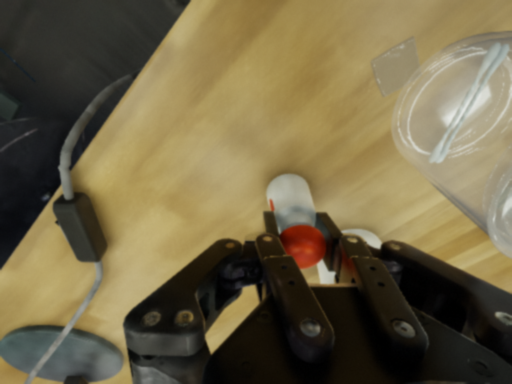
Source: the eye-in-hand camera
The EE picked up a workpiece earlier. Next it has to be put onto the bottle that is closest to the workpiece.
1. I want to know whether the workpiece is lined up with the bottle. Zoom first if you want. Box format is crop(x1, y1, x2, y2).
crop(260, 180, 360, 280)
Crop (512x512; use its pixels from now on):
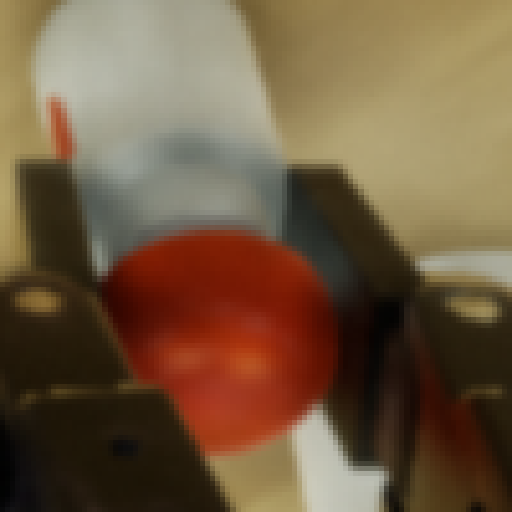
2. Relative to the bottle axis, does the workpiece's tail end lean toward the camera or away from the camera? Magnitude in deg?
1° toward
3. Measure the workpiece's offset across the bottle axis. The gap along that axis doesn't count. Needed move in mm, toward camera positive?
-3.2 mm
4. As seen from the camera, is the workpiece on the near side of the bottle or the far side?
near
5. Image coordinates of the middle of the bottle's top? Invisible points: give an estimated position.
[194, 280]
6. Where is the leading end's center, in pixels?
[202, 323]
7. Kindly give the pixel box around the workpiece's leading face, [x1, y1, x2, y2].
[75, 227, 328, 410]
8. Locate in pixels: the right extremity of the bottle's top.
[282, 261]
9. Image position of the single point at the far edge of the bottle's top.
[209, 340]
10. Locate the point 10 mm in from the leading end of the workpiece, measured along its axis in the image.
[217, 388]
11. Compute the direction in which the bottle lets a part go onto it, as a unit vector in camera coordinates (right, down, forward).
[-0.03, -0.55, 0.83]
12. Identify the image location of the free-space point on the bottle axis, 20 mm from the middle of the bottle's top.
[224, 404]
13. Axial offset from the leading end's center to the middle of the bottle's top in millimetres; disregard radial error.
10.4 mm
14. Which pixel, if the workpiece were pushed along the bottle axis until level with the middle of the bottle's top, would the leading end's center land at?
[187, 263]
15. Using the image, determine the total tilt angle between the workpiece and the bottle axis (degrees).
1
